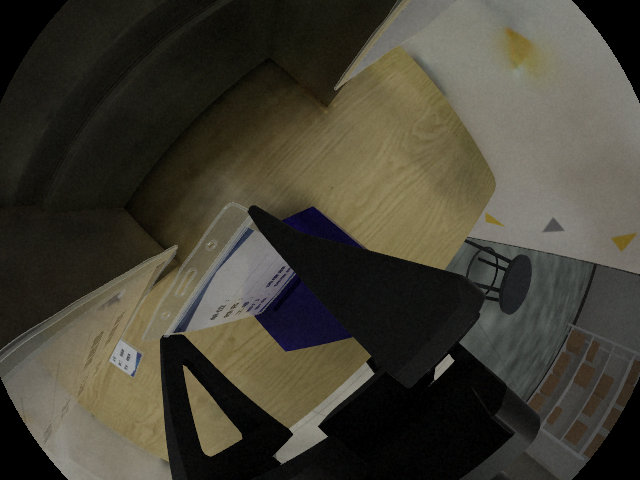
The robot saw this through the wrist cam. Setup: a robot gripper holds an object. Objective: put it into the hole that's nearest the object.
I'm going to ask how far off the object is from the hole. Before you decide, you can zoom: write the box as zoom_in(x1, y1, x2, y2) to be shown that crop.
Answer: zoom_in(90, 90, 430, 430)
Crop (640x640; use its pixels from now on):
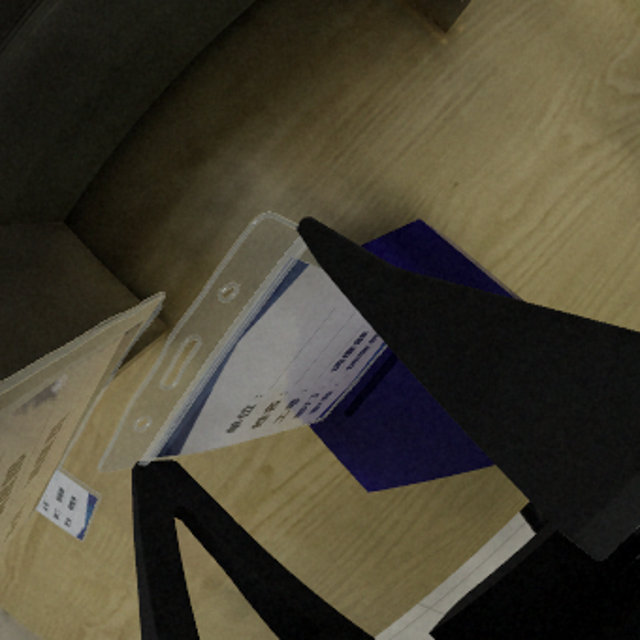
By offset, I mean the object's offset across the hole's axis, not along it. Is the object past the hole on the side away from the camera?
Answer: No
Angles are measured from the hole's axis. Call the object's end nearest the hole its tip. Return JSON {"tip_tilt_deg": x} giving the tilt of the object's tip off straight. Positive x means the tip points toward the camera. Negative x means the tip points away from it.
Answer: {"tip_tilt_deg": -7.0}
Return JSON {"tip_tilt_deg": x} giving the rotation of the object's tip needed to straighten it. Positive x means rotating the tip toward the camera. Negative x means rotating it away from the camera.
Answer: {"tip_tilt_deg": 7.0}
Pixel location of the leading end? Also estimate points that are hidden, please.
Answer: (375, 360)
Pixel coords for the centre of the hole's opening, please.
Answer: (391, 361)
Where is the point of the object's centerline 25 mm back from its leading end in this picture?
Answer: (351, 360)
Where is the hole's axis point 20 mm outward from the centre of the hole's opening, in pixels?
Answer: (372, 362)
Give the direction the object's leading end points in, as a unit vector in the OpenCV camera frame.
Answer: [0.24, 0.15, 0.96]
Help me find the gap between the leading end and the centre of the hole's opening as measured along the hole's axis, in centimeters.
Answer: 2.55 cm
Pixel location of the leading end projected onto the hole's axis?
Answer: (366, 363)
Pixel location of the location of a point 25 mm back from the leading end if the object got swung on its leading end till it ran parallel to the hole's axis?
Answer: (344, 362)
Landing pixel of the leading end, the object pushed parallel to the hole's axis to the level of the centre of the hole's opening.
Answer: (400, 358)
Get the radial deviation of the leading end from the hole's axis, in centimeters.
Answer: 0.47 cm
